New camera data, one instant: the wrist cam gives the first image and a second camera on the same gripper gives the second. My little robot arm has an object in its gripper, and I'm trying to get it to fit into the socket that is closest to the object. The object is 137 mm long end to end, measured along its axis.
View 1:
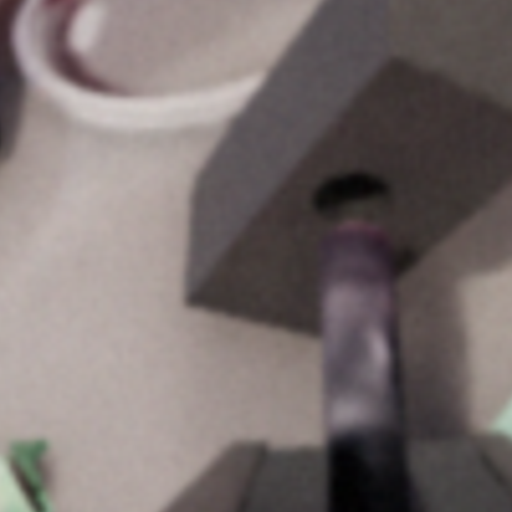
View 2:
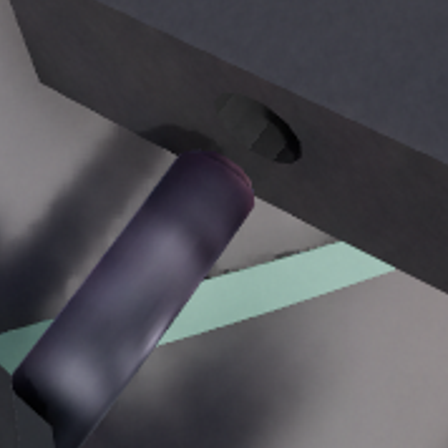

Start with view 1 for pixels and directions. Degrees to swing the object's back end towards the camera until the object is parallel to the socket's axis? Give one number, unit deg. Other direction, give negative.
-1
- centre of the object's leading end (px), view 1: [355, 237]
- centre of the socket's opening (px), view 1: [354, 200]
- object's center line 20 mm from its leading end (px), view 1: [360, 351]
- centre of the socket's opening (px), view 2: [257, 128]
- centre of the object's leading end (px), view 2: [224, 171]
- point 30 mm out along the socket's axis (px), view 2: [111, 318]
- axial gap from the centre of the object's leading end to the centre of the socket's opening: 7.1 mm
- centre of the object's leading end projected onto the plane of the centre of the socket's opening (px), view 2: [256, 128]
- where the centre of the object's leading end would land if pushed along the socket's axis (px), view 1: [354, 201]
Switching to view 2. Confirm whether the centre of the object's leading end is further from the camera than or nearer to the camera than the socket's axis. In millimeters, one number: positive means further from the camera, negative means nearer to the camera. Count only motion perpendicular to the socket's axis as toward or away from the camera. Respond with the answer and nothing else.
0.2
